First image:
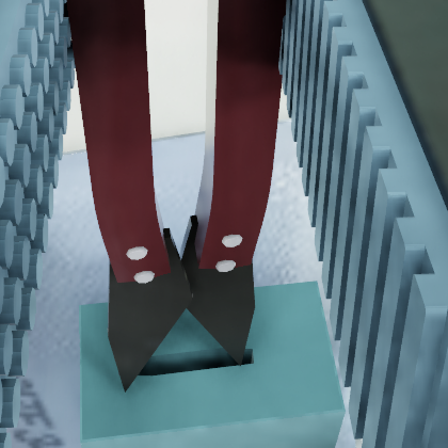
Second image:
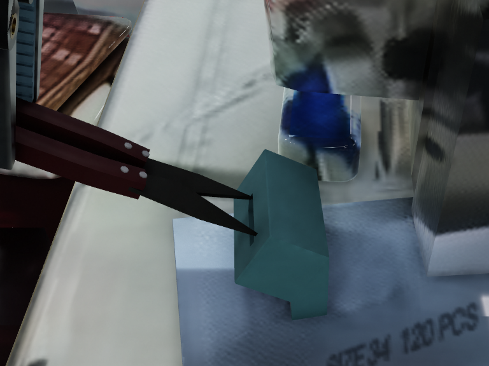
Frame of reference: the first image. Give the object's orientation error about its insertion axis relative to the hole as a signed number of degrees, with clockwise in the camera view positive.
-7°
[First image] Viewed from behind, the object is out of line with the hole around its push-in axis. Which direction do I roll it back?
Clockwise
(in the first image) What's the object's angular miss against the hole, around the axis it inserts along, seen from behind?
7 degrees counterclockwise
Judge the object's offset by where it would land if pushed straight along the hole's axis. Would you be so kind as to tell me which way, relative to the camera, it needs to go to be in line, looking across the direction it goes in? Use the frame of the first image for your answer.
Away from the camera
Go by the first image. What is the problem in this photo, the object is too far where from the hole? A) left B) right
A
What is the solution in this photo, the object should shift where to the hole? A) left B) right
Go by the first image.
B
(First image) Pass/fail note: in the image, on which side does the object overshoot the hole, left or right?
Left
